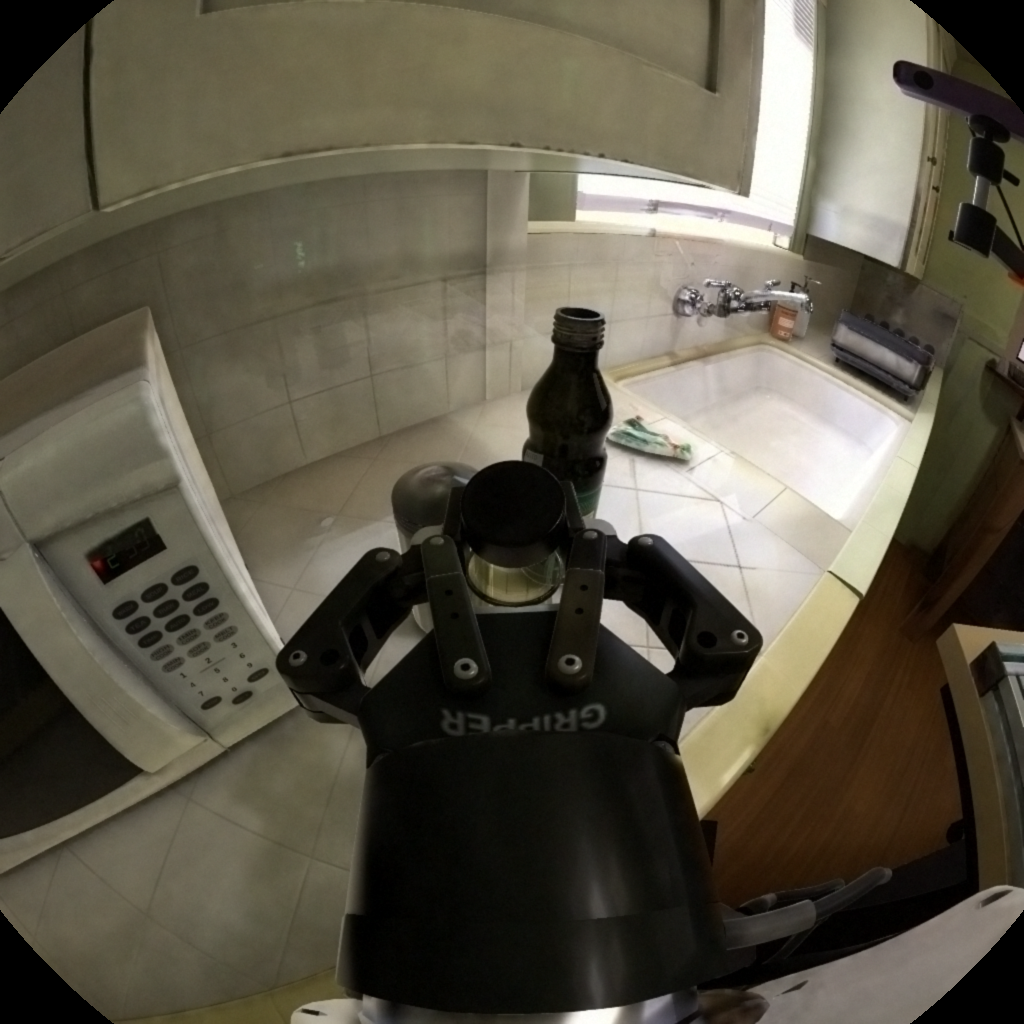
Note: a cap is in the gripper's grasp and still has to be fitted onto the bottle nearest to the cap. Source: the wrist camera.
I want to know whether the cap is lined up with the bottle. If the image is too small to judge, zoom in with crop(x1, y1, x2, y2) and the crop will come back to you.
crop(440, 460, 620, 640)
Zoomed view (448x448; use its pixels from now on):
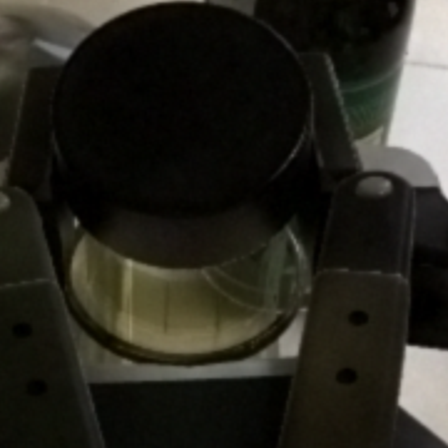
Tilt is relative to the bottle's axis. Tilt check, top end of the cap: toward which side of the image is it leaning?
Left
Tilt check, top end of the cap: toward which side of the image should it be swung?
Right
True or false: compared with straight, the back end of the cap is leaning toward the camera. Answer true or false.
true
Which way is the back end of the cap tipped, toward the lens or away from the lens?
Toward the lens
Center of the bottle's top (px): [186, 209]
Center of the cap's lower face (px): [184, 156]
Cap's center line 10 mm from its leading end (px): [183, 121]
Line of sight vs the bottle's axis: 44.6°
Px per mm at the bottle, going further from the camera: 4.3
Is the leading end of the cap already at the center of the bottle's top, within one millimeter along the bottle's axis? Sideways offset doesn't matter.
No
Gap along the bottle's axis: 12 mm
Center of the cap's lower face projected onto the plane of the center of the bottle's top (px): [182, 209]
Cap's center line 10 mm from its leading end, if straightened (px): [186, 108]
